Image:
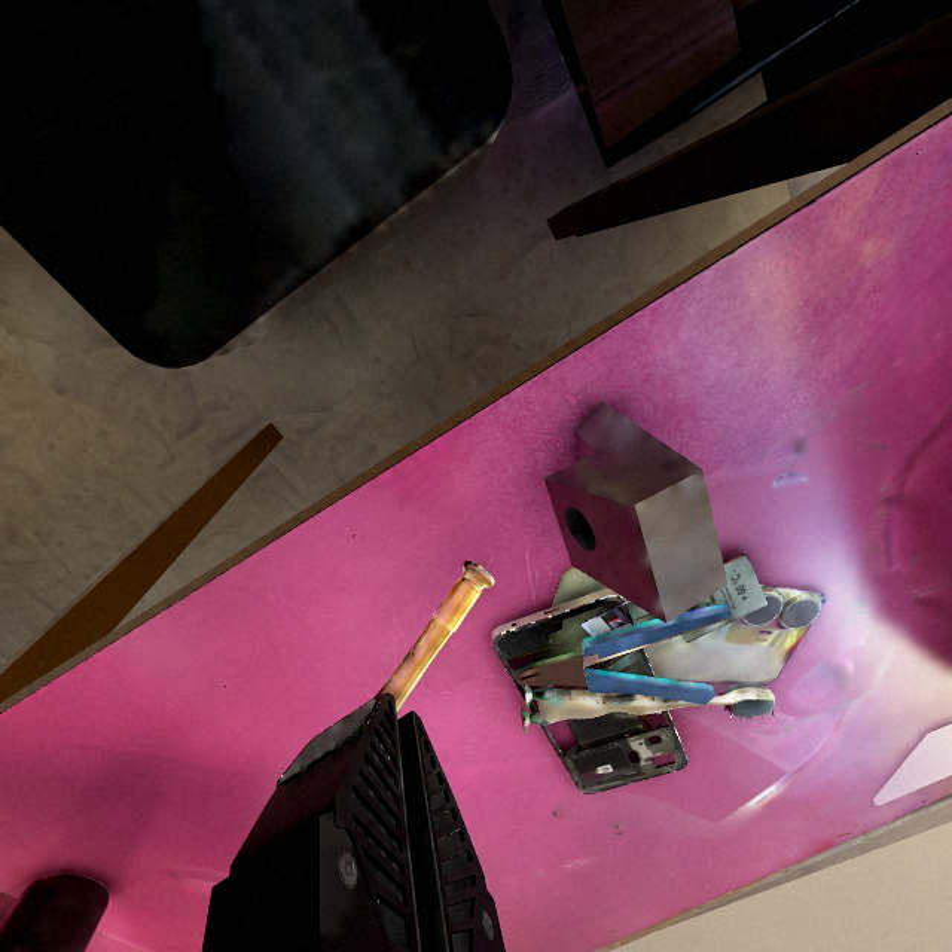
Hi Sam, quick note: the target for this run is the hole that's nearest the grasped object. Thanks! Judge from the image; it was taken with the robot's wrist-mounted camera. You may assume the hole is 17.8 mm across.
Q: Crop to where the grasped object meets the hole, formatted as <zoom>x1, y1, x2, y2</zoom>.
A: <zoom>310, 380, 680, 750</zoom>
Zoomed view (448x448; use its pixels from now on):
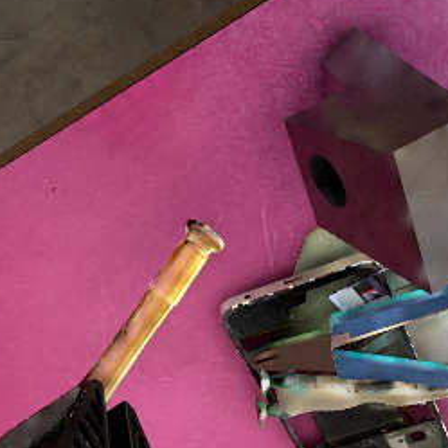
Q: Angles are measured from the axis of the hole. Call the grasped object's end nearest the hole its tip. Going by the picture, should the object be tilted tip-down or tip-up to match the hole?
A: tip-down
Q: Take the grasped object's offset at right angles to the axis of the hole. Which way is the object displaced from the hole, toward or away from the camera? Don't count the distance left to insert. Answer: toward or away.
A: away
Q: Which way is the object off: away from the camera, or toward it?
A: away
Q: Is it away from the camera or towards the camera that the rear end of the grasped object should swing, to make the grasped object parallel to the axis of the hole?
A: away
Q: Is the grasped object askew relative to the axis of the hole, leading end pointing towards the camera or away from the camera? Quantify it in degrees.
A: 8° away
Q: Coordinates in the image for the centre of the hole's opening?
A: [327, 181]
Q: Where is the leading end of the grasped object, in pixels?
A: [207, 230]
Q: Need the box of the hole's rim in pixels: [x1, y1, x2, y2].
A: [309, 154, 346, 208]
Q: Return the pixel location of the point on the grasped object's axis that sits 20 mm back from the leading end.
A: [167, 287]
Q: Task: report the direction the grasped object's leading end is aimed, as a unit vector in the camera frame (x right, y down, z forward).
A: [0.56, -0.70, 0.43]
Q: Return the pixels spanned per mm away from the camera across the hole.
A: 1.4
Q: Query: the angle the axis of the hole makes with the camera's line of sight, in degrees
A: 66
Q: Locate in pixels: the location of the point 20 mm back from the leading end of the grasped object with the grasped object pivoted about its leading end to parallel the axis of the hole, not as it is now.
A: [146, 262]
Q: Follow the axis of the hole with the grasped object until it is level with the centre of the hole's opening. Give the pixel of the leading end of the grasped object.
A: [308, 178]
